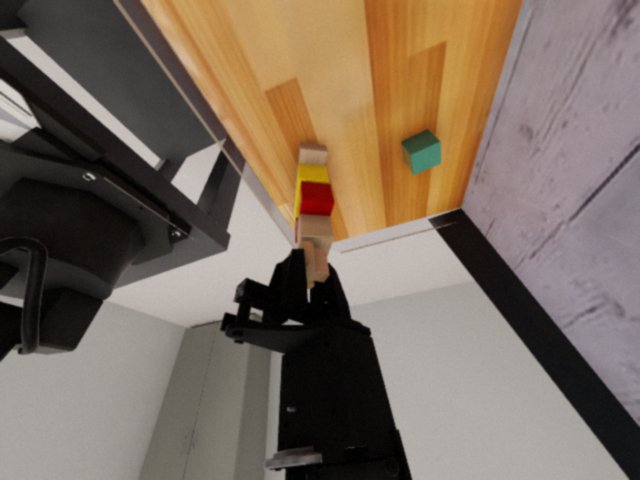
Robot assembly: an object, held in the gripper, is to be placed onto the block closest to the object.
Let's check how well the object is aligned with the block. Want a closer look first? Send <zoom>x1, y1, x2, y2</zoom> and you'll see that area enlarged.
<zoom>270, 190, 380, 300</zoom>
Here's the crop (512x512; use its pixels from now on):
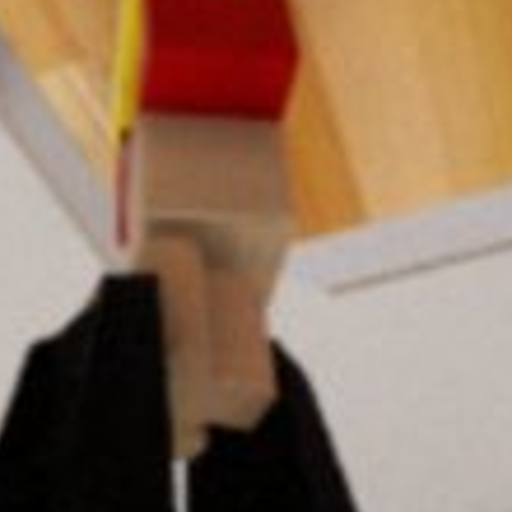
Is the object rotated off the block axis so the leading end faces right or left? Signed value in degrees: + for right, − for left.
+1
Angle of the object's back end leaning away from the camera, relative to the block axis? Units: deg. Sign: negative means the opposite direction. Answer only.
-6
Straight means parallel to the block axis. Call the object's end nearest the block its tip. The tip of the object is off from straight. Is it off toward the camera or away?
away
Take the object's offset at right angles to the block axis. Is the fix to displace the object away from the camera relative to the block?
Yes
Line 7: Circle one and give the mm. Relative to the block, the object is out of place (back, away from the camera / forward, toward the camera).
Forward, toward the camera, 3 mm
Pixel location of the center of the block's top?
[210, 269]
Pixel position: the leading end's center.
[170, 297]
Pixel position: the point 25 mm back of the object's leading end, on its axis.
[174, 407]
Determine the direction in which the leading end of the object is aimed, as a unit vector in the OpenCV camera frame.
[-0.07, -0.69, 0.72]
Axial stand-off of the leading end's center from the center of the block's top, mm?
8 mm
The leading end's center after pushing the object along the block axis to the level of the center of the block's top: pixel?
[168, 263]
